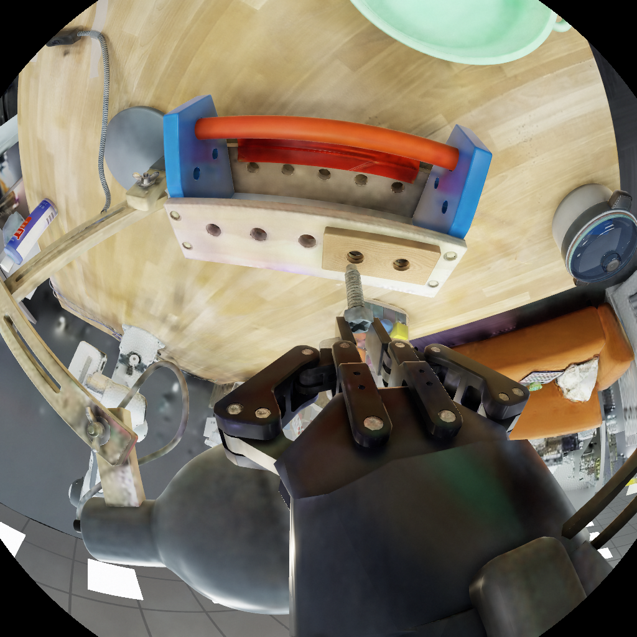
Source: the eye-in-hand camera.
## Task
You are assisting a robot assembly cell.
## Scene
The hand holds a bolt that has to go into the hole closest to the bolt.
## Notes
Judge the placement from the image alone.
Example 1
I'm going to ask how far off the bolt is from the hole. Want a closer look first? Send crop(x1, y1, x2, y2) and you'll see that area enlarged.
crop(310, 240, 410, 340)
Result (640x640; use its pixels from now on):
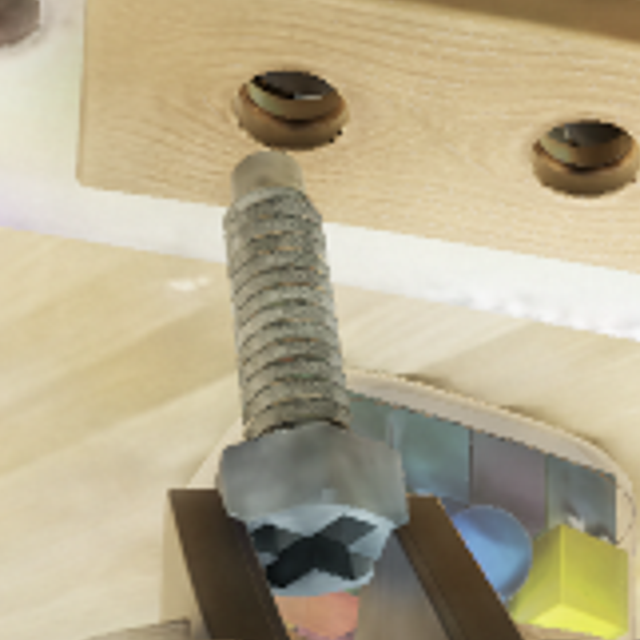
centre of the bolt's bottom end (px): (266, 172)
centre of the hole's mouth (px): (290, 112)
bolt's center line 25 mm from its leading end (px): (287, 343)
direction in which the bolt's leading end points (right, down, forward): [-0.02, -0.85, 0.52]
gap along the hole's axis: 9.4 mm
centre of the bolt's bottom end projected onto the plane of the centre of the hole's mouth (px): (272, 114)

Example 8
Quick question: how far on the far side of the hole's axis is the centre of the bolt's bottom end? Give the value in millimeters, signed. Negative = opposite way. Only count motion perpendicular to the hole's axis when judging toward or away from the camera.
0.7

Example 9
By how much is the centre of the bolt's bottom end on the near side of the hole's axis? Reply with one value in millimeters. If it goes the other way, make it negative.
-0.7

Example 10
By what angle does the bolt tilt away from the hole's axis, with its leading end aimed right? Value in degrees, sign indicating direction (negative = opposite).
-10

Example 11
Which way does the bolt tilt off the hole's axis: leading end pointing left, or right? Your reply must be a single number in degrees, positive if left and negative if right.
10

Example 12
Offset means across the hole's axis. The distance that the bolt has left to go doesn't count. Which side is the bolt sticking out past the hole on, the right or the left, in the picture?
left

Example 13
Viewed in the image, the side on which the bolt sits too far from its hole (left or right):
Left
